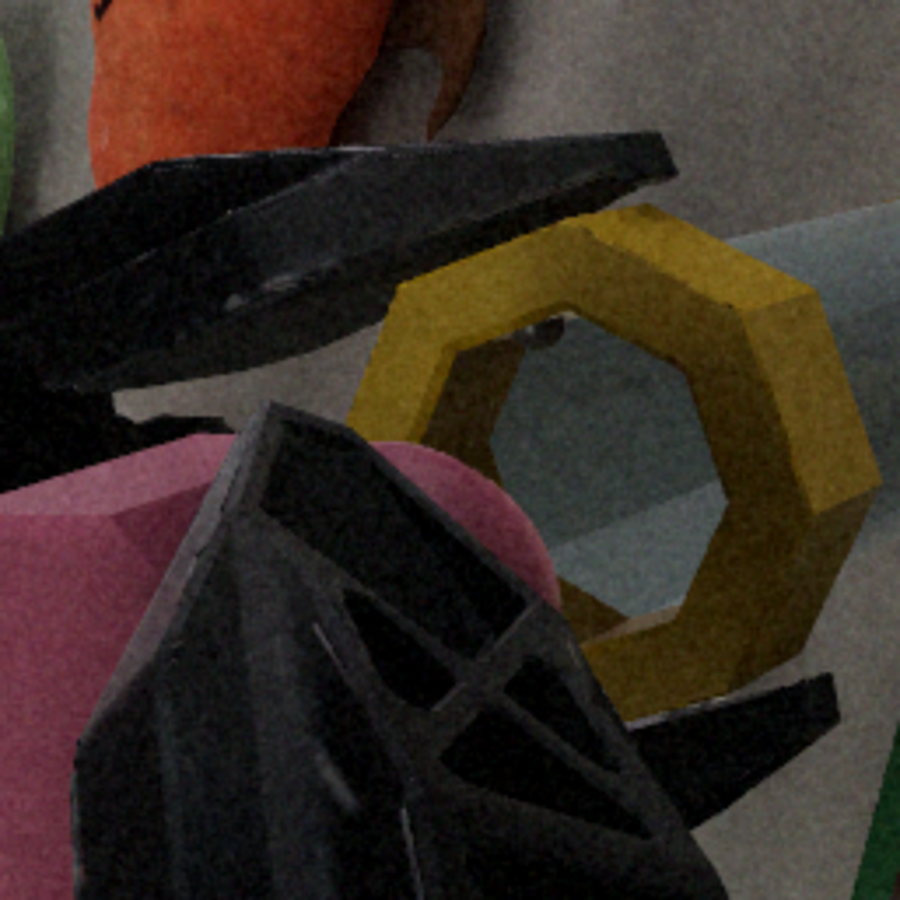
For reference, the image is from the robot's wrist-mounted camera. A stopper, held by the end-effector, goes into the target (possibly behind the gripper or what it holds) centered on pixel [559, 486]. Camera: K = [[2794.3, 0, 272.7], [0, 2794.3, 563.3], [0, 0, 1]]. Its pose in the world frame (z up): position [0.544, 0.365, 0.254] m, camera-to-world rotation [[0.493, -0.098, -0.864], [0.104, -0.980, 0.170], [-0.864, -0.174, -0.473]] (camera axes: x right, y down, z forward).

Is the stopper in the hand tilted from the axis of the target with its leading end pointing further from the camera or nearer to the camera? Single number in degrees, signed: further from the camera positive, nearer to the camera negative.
-5
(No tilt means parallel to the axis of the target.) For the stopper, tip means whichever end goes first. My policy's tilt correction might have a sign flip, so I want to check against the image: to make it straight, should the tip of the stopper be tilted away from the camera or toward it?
The tip should be tilted away from the camera.
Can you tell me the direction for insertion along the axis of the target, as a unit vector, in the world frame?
[-0.44, 0.38, -0.81]
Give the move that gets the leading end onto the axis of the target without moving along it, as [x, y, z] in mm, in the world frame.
[-2.4, 2.9, 2.7]
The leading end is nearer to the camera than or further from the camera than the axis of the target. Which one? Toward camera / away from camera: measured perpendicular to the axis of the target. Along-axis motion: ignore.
nearer
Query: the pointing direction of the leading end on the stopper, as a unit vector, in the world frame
[-0.36, 0.41, -0.84]
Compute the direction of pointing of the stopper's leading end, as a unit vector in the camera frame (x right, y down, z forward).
[0.59, -0.22, 0.78]
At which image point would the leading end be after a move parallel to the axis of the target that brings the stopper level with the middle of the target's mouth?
(607, 529)
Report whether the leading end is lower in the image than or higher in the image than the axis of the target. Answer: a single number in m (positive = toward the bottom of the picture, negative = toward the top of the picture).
0.0040
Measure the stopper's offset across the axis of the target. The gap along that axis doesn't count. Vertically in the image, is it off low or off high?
Low
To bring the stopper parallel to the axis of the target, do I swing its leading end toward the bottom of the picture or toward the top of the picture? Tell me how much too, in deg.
1 deg down
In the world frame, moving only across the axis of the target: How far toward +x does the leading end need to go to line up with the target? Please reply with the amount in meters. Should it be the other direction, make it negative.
-0.0024
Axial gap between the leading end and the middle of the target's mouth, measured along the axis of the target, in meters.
0.0253 m
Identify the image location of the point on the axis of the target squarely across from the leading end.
(384, 551)
